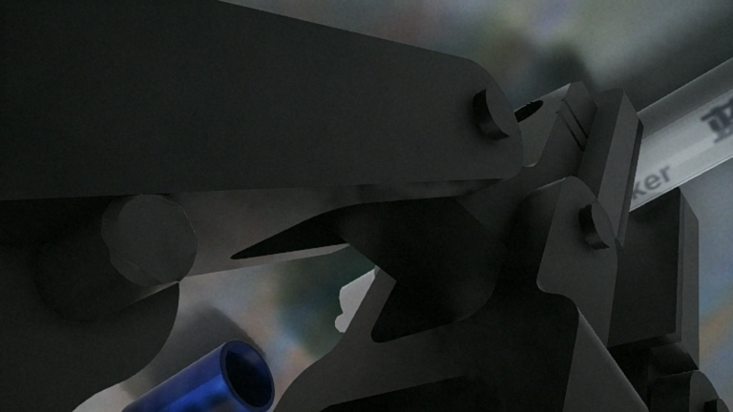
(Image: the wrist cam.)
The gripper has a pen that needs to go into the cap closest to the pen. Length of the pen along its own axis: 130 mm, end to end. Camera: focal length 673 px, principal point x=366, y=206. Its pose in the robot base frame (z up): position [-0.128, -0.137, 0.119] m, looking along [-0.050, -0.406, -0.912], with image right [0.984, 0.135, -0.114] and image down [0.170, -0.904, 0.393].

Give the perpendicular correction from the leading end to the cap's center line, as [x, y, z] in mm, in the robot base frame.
[-0.5, 0.5, 0.4]
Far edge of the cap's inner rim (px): x=265, y=366

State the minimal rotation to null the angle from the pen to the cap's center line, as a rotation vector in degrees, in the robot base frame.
[0, 0, 1]
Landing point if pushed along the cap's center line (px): x=251, y=376

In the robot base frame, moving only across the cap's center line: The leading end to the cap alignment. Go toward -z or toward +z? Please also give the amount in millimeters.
+z, 0.4 mm
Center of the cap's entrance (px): x=249, y=375

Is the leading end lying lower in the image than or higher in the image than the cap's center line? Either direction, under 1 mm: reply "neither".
neither

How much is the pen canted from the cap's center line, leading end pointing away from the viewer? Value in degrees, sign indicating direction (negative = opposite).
0

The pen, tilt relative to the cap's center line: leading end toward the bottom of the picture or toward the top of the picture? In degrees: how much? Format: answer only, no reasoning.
Up, 1°

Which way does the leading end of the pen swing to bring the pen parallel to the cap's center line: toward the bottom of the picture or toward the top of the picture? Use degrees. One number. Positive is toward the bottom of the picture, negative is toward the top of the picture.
1
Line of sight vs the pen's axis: 64°
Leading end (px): x=336, y=327
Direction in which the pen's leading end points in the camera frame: [-0.81, 0.50, 0.31]
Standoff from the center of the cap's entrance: 22.0 mm

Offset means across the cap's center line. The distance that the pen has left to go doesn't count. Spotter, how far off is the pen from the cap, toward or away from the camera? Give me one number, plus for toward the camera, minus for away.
-0.6 mm
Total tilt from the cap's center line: 1°
